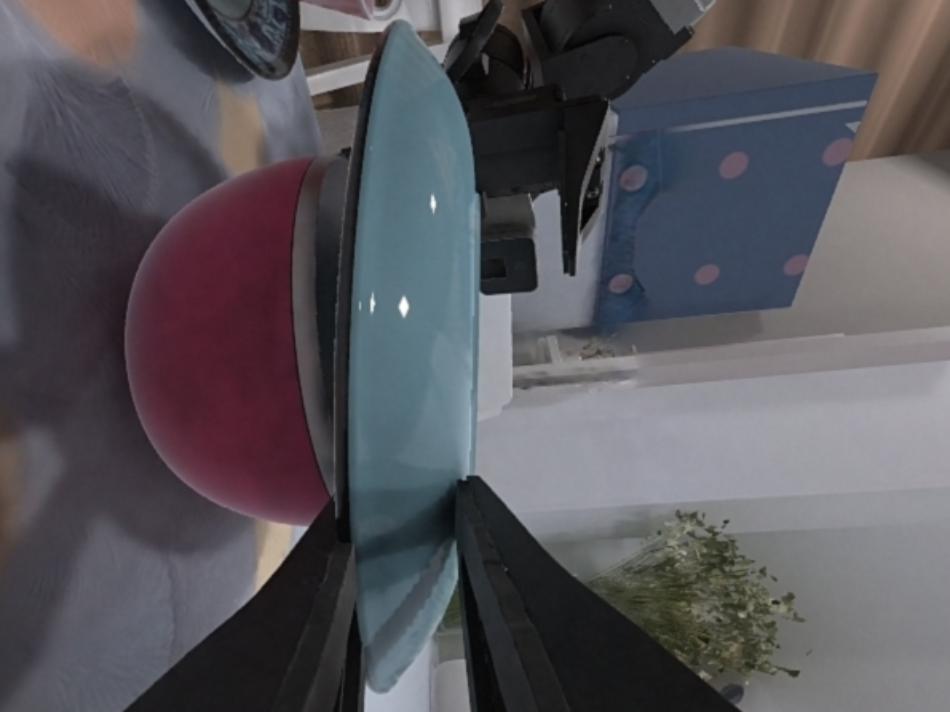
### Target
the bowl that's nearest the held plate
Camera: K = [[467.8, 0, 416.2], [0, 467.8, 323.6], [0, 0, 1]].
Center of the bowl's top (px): (372, 335)
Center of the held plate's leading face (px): (410, 345)
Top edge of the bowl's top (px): (356, 163)
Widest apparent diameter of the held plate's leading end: 673 px
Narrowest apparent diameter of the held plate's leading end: 98 px
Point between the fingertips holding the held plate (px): (412, 505)
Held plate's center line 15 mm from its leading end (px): (455, 347)
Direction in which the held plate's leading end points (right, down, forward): [-0.99, -0.02, 0.11]
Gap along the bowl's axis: 13.9 mm
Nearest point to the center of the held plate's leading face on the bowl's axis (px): (411, 331)
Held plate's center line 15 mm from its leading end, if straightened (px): (455, 341)
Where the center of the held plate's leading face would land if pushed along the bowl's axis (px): (368, 349)

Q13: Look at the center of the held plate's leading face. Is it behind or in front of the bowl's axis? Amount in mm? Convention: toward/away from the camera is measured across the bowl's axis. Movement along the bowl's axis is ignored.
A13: Can't tell exactly from this view: probably between 16.0 mm in front and 4.0 mm in front. A closer look or another angle would help.

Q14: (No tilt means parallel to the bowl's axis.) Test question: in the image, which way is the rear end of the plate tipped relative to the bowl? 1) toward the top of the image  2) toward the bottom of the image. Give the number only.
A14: 2

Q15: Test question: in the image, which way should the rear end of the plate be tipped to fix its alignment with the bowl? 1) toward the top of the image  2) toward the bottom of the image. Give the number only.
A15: 1
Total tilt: 7°
